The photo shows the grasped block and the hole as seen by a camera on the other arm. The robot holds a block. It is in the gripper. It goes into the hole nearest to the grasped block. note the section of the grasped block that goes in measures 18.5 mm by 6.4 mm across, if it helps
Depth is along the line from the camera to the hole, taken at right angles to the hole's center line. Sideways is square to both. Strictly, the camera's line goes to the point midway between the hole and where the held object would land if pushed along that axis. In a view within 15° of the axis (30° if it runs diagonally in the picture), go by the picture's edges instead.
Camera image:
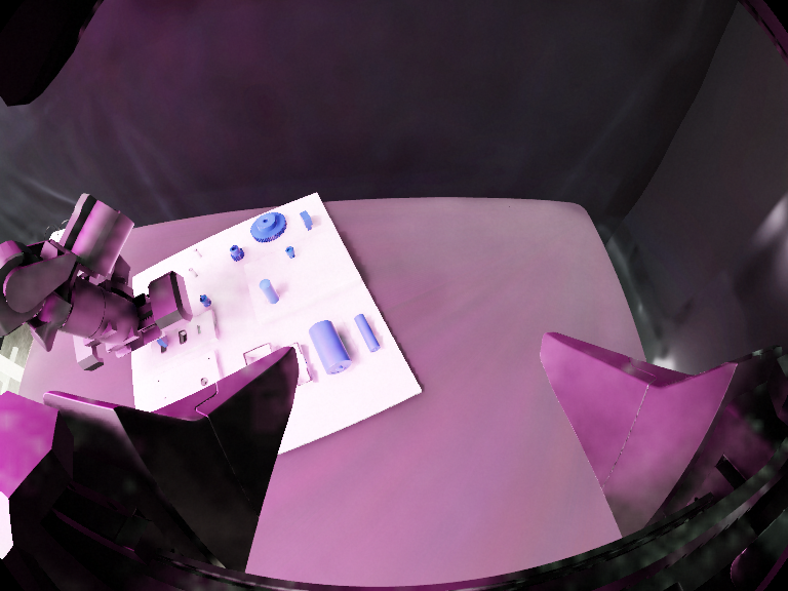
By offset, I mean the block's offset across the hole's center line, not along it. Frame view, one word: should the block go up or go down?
down
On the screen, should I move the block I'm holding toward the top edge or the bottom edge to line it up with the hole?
bottom
